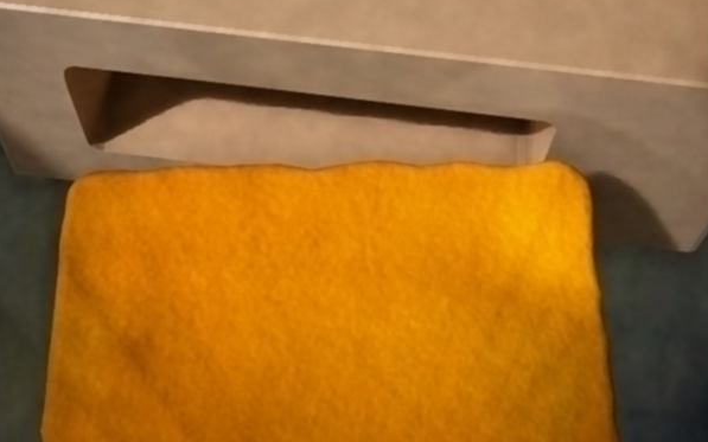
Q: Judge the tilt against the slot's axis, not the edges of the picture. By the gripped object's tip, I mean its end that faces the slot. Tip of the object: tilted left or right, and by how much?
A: Left by 9°

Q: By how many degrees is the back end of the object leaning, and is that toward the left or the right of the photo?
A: 9°, toward the right.

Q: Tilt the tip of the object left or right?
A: Right

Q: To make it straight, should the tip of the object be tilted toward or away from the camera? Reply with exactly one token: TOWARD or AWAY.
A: AWAY

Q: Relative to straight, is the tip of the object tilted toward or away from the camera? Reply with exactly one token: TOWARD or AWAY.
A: TOWARD

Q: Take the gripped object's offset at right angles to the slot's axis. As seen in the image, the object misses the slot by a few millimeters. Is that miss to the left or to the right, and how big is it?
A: To the right, 4.2 mm

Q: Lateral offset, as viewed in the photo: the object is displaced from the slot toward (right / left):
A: Right

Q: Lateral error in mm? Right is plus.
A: 4.2 mm

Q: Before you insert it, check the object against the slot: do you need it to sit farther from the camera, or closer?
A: Farther

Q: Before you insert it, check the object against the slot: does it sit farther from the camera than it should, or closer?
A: Closer
